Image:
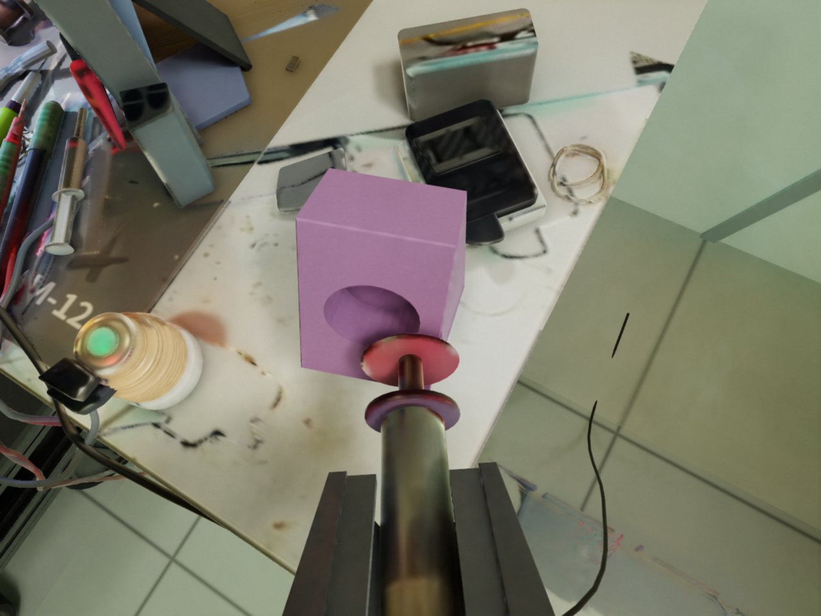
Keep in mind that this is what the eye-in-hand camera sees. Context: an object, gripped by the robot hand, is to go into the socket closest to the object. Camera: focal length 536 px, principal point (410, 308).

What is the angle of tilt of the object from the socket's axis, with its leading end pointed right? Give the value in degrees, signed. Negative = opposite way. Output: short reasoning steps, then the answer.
Leading end at (409, 357)
50 mm back along its center line: (415, 490)
If it were straight, that would be at (380, 481)
The difference has a component of 36.9 px right
At about 3.62 px/mm, that's 36.9 / 3.62 = 10.2 mm
Its rear end leans asin(10.2 / 50) = 12° that way, so its leading end points left
Answer: -12

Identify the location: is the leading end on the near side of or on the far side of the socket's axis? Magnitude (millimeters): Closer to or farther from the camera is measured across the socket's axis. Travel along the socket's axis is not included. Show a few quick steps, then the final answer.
Leading end at (409, 357), socket at (371, 317)
Gap along the axis ≈ 8.9 mm
Pushed straight in, it lands at (413, 340)
Its miss has a component of 9.6 px to the far side
Scale that way ≈ 2.1 px/mm
Offset = 9.6 / 2.1 = 4.6 mm
Answer: far side, 4.6 mm

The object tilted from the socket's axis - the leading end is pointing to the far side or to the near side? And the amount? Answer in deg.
near side, 1°

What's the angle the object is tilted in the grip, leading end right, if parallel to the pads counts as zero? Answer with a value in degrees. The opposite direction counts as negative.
0

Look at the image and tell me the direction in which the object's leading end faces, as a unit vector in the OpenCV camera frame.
[-0.03, -0.67, 0.74]
